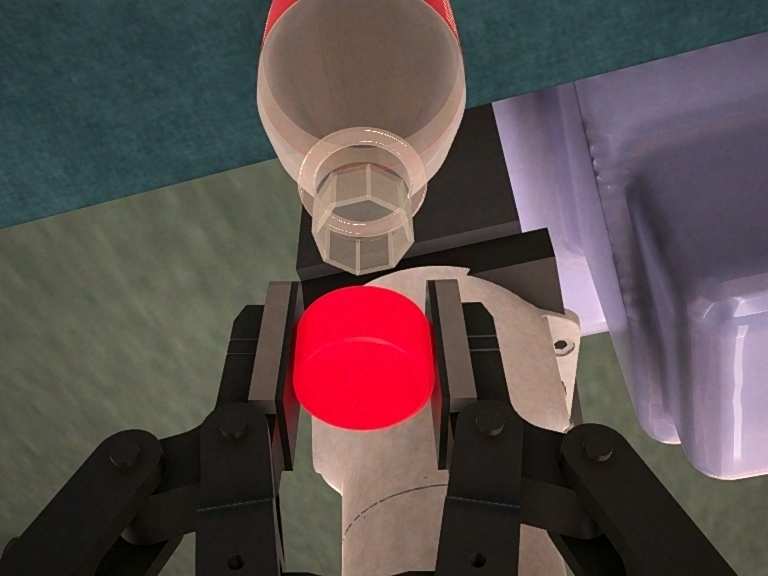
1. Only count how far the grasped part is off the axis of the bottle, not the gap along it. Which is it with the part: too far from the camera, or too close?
Too far from the camera, 9.3 mm.
